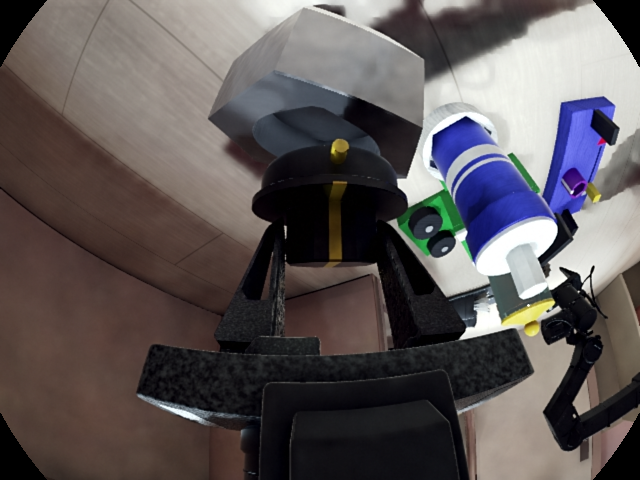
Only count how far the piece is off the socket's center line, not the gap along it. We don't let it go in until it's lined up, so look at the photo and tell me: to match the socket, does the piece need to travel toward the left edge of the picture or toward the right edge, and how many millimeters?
Toward the left edge, 11.5 mm
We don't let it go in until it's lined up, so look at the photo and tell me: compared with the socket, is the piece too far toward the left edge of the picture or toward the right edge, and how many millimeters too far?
Toward the right edge, 11.5 mm
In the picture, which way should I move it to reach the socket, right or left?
left
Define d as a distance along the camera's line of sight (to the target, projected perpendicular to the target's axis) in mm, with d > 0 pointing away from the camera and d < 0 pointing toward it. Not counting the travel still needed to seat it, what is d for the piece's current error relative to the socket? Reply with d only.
-17.0
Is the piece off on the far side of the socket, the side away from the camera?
No
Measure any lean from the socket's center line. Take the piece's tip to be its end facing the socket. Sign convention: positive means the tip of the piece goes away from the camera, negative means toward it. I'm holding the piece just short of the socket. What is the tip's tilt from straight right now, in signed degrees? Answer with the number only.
6.5
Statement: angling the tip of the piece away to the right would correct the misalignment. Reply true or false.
true
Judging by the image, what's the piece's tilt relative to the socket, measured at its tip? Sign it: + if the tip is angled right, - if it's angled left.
-11.3°
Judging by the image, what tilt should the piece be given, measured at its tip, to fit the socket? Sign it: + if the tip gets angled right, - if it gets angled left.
11.3°
